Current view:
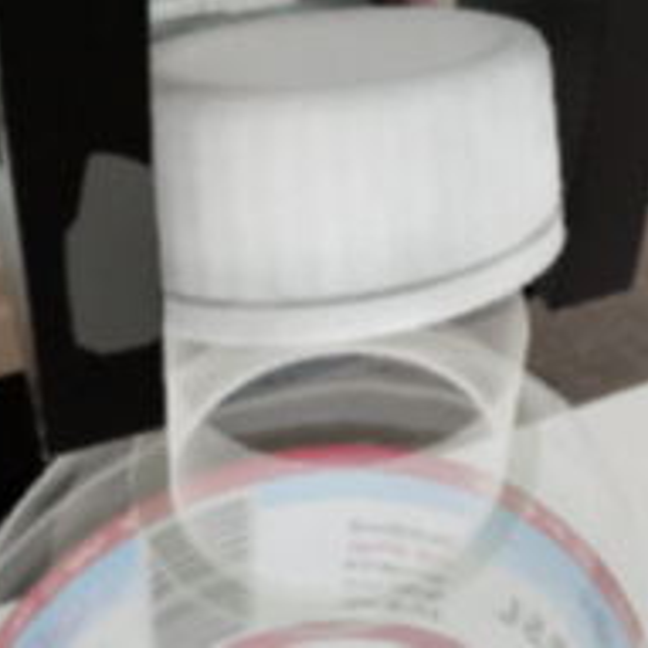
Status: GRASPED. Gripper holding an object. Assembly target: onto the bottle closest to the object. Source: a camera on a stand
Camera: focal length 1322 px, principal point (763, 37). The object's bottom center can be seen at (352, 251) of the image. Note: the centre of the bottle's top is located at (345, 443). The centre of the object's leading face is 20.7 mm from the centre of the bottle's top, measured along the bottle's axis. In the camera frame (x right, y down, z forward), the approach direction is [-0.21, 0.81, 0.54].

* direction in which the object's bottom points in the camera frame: [0.03, 0.97, 0.23]

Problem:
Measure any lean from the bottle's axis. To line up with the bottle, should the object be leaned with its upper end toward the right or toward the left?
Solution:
Its upper end should be leaned toward the right.

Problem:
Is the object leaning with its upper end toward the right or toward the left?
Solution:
Its upper end is leaning toward the left.
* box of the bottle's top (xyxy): [128, 300, 541, 624]
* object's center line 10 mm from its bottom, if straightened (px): (359, 137)
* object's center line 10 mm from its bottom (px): (337, 108)

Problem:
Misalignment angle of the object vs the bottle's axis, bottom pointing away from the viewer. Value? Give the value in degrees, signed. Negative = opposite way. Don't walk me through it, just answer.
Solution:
-23.4

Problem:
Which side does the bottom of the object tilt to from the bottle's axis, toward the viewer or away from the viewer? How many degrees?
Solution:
23.4° toward

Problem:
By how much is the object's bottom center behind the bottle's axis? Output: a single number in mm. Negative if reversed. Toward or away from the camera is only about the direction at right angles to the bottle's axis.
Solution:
-0.5
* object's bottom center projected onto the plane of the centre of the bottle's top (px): (340, 448)
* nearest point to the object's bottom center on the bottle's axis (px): (357, 246)
